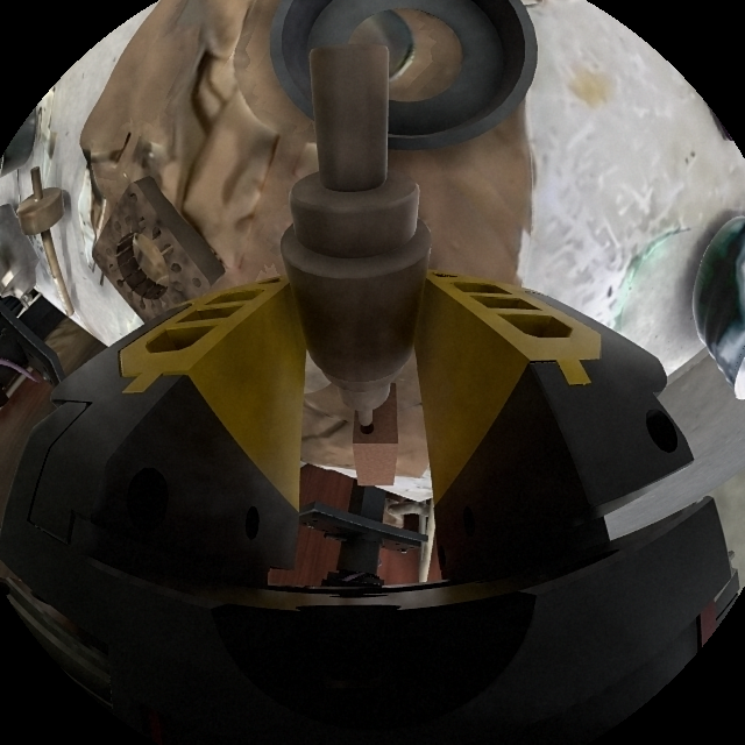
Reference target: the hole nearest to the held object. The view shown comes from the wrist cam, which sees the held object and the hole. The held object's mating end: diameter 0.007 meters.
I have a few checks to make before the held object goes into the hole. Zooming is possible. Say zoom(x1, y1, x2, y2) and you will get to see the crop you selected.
zoom(300, 340, 420, 460)
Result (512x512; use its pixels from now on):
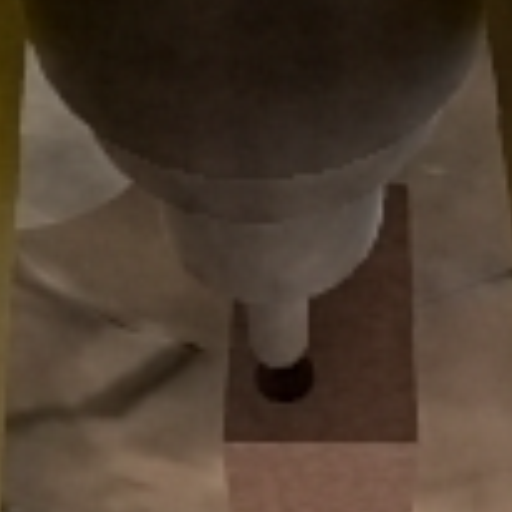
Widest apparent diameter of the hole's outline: 63 px
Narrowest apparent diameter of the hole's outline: 52 px

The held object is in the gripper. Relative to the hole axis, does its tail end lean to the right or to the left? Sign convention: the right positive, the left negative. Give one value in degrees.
0
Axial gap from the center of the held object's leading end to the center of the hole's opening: 5.2 mm
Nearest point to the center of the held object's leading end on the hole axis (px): (283, 351)
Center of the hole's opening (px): (284, 376)
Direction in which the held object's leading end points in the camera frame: [0.00, 0.55, 0.84]

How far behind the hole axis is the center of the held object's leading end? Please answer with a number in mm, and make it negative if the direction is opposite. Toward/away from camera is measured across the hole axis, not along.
+1.5

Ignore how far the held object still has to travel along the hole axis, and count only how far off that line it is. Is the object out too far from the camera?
Yes

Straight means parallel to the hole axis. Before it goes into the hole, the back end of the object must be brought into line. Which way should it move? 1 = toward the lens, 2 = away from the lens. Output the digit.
2

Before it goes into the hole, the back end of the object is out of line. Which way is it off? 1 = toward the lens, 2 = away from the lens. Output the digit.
1
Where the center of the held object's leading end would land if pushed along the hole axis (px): (280, 366)
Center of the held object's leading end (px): (278, 341)
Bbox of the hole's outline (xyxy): [253, 350, 315, 402]
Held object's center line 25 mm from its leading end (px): (273, 242)
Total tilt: 11 degrees
